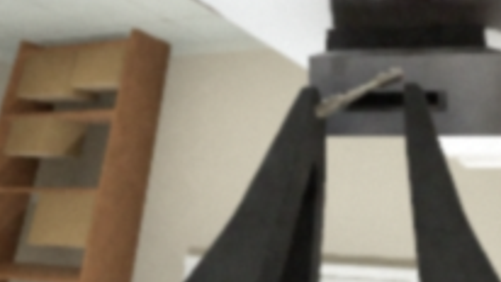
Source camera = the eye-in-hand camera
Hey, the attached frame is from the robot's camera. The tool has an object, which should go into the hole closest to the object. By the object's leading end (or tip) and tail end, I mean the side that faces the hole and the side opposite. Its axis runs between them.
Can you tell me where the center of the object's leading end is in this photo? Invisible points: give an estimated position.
(362, 90)
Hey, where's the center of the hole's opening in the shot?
(393, 101)
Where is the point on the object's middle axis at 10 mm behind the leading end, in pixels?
(358, 91)
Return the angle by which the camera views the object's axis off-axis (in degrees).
6 degrees
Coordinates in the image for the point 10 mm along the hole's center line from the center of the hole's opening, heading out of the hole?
(392, 109)
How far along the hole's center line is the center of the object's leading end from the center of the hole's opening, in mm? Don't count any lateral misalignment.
Unclear when looking along the axis: about 0 to 11 mm. A side view would help.
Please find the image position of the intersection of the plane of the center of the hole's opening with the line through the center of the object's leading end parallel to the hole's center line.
(363, 88)
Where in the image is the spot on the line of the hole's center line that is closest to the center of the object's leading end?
(393, 104)
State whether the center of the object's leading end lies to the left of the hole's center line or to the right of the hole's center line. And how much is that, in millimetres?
left, 7 mm
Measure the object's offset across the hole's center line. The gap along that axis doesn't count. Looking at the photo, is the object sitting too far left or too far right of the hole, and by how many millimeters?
Too far left, 7 mm
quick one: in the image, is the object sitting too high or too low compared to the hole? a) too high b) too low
a
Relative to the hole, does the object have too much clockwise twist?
No.
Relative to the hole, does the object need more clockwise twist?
Yes.
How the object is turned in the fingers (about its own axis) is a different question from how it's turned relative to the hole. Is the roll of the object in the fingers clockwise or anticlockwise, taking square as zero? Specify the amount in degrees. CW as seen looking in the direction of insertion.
anticlockwise, 23 degrees
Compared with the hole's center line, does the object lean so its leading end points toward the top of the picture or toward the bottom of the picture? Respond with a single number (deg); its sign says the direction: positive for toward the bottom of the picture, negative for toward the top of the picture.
6
